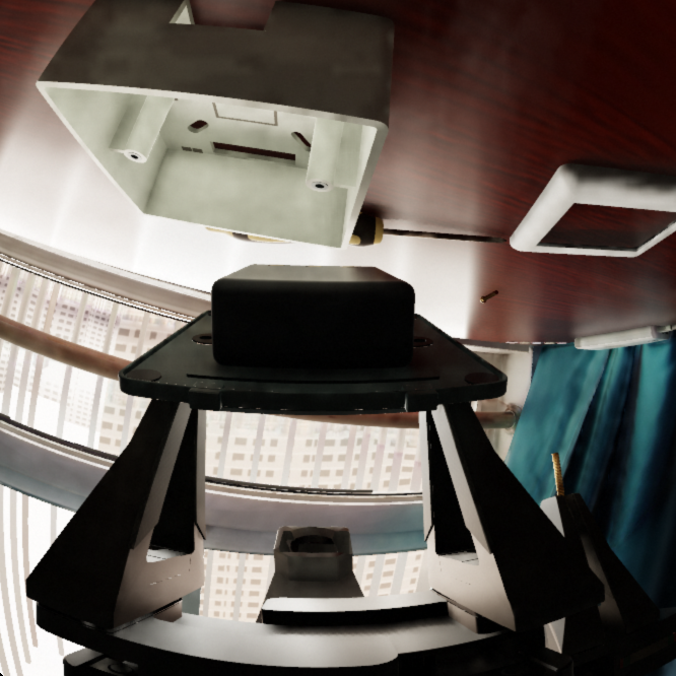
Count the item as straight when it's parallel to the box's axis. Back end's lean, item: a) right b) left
a

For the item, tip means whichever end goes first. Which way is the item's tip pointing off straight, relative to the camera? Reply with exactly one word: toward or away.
toward

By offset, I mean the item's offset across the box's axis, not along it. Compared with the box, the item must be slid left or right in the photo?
Left
